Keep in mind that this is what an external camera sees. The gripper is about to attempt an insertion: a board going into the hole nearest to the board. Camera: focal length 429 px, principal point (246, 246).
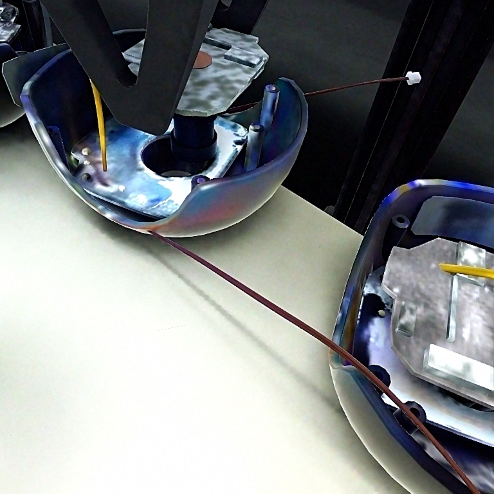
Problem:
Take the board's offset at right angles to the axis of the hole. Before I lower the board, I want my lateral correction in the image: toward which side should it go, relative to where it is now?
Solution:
The left.
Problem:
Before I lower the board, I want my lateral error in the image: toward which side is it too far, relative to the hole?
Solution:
The right.
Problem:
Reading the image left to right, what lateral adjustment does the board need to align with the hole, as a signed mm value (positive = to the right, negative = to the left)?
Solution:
-7 mm
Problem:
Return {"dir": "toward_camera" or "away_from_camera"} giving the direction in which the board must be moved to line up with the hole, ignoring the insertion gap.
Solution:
{"dir": "toward_camera"}
